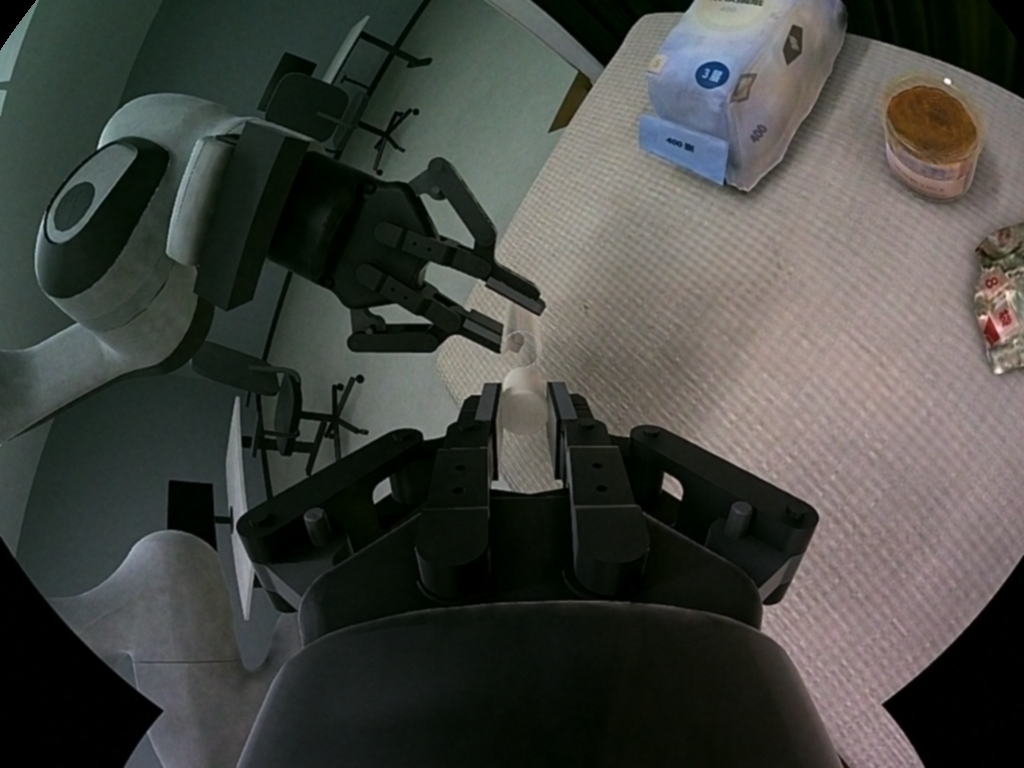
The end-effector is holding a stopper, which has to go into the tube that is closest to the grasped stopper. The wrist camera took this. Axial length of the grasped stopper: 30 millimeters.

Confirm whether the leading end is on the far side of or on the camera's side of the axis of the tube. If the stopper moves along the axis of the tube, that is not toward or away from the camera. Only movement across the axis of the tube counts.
far side
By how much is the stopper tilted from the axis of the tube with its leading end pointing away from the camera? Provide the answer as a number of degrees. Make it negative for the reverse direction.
0
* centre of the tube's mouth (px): [521, 350]
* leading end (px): [522, 383]
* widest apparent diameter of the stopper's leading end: 37 px
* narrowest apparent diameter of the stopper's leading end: 34 px
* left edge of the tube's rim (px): [503, 350]
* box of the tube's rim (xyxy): [503, 333, 539, 367]
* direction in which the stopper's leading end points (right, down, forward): [0.01, -0.39, 0.92]
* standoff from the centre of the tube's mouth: 24 mm
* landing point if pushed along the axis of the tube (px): [522, 364]
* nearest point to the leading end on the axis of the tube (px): [521, 368]
